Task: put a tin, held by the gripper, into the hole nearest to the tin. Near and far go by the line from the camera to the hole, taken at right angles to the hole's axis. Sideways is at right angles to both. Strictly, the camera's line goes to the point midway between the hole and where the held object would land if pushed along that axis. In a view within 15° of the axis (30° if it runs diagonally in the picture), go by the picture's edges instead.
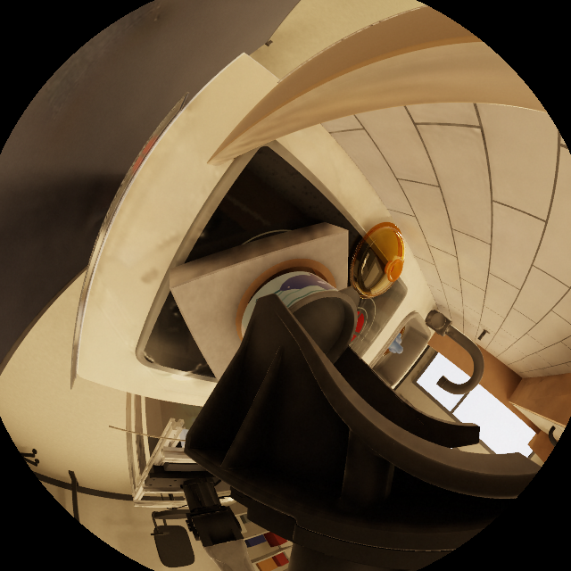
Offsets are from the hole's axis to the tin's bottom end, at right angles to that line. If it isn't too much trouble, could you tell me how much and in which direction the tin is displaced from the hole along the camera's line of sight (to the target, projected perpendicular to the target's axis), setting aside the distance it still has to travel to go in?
5.6 mm toward the camera
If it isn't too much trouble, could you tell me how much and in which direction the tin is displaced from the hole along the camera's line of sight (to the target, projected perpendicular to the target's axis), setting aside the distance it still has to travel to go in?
5.6 mm toward the camera
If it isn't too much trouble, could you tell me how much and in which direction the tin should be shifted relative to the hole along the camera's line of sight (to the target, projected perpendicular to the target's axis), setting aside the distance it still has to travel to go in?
5.6 mm away from the camera
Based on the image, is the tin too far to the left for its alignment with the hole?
Yes
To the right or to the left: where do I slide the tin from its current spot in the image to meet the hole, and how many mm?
To the right, 3.4 mm
